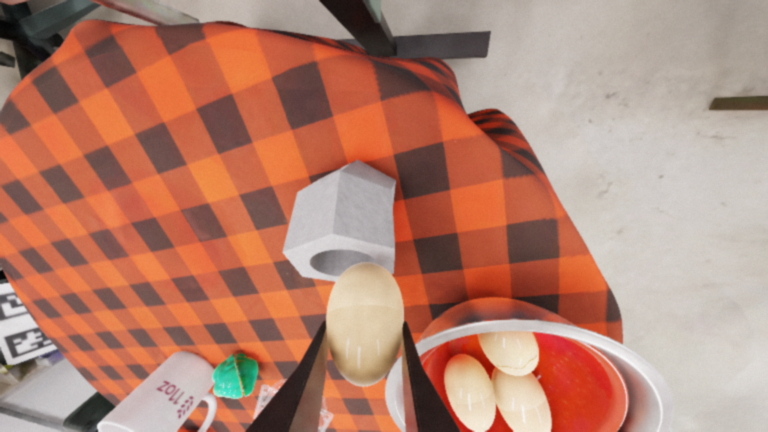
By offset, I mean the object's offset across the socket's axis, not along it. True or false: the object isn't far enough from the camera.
True
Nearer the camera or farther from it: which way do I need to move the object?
Farther from it.
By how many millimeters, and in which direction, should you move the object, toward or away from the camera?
10 mm away from the camera
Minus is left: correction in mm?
-15 mm
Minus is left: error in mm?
15 mm
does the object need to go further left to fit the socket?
yes
